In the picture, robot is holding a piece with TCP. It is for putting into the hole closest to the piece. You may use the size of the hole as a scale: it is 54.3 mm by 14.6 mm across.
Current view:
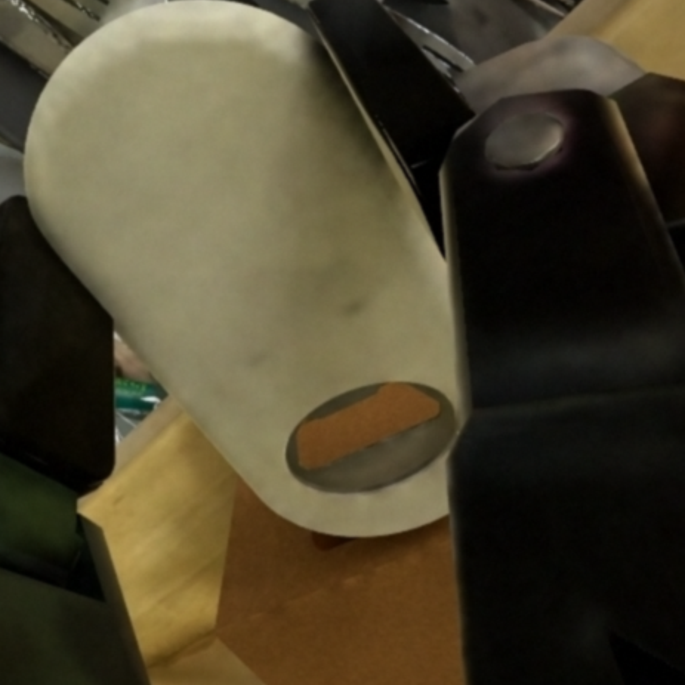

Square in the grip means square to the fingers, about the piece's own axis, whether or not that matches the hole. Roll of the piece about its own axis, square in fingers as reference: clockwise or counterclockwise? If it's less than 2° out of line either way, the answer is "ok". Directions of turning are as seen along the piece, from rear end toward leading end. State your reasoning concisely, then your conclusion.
Across its leading end, its midline runs from [386, 528] to [465, 496]
Square in the fingers, that would run from [386, 528] to [465, 496]
So it's rolled about 0°
Answer: ok
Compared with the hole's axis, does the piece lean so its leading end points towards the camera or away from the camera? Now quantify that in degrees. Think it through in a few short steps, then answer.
If it were straight, the piece would be seen about 47° from end-on
It's seen about 39° from end-on
Its rear end leans 47 - 39 = 8° towards the camera, so its leading end points away from the camera
Answer: Away, 8°
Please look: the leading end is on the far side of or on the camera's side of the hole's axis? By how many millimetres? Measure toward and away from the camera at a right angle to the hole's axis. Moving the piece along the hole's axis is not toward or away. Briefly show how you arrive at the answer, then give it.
Leading end at [425, 512], hole at [416, 486]
Gap along the axis ≈ 4.1 mm
Pushed straight in, it lands at [434, 525]
Its miss has a component of 42.1 px towards the camera
Scale that way ≈ 3.54 px/mm
Offset = 42.1 / 3.54 = 11.9 mm
Answer: Camera's side, 11.9 mm
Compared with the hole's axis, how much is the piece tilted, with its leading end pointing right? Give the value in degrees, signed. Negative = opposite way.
-2
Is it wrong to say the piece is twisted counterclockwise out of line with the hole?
No
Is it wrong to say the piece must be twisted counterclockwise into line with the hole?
Yes
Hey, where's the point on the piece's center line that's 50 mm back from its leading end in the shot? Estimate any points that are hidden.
[306, 335]
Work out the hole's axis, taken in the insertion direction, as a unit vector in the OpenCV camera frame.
[0.57, 0.76, 0.32]
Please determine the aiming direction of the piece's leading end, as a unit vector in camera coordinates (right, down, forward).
[0.51, 0.74, 0.44]
